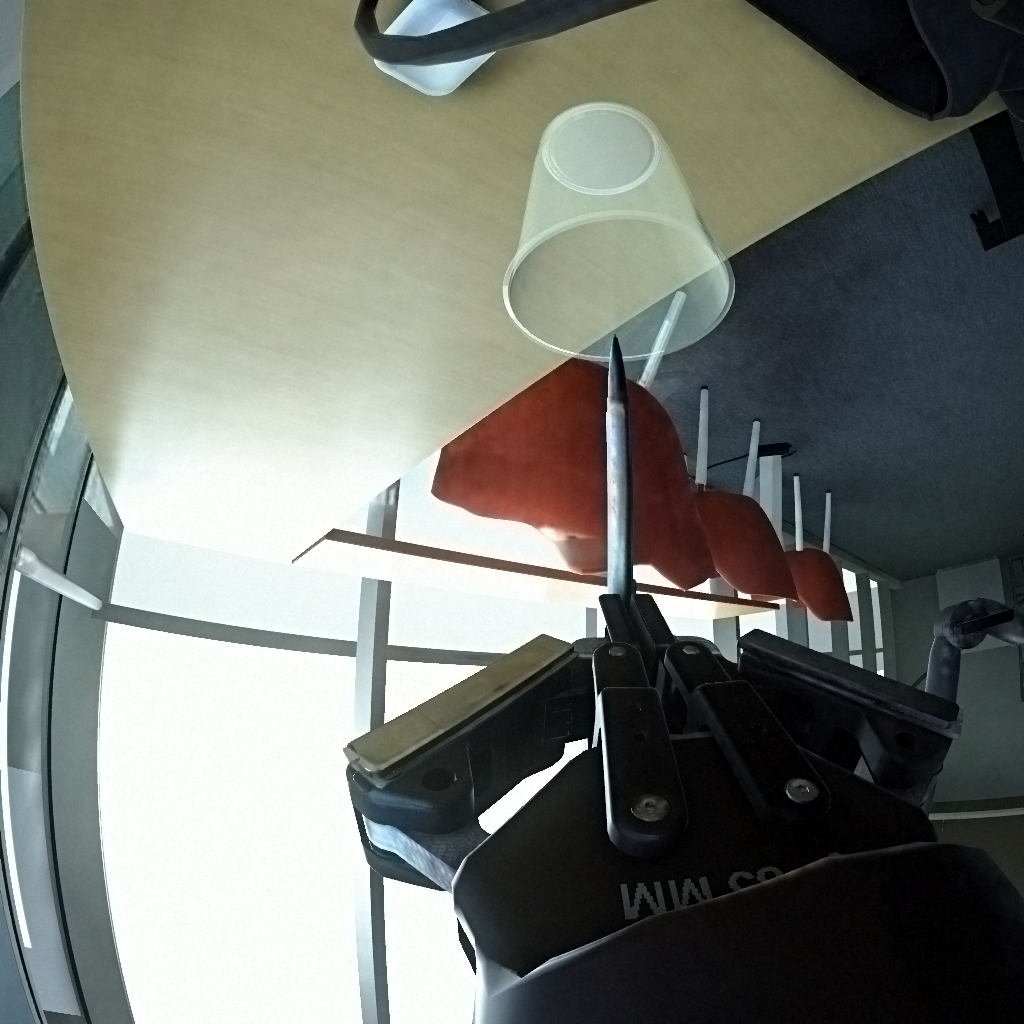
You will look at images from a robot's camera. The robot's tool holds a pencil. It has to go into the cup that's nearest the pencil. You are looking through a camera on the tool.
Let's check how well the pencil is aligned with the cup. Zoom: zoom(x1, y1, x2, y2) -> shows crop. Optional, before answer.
zoom(350, 70, 850, 570)
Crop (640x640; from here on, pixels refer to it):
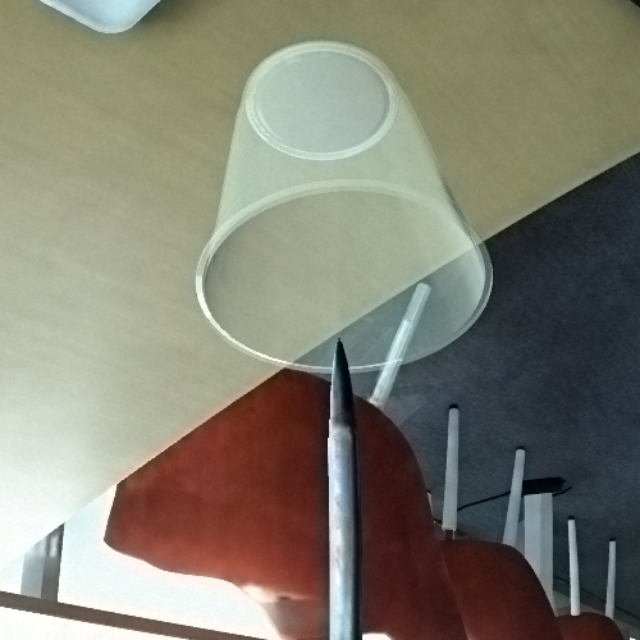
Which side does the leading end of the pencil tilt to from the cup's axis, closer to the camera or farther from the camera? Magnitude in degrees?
12 degrees closer
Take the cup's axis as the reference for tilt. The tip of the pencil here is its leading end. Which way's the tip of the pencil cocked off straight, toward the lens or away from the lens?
Toward
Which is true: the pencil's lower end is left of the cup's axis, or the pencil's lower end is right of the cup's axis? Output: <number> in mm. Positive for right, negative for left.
-3.6
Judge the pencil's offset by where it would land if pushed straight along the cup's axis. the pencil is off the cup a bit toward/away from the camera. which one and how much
toward, 6.3 mm
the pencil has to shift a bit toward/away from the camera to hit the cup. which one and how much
away, 6.3 mm
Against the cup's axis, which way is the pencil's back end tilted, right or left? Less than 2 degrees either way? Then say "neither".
left
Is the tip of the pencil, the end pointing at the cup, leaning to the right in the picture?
Yes
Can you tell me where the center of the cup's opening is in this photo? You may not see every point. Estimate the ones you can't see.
[345, 293]
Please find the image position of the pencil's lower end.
[339, 338]
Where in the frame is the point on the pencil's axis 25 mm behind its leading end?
[342, 418]
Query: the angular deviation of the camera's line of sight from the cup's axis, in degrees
49
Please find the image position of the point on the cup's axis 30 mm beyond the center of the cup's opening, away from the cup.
[354, 368]
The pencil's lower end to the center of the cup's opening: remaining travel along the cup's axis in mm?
22.9 mm
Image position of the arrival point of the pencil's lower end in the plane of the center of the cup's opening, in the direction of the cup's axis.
[332, 281]
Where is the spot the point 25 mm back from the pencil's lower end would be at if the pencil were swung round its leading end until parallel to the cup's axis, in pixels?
[345, 410]
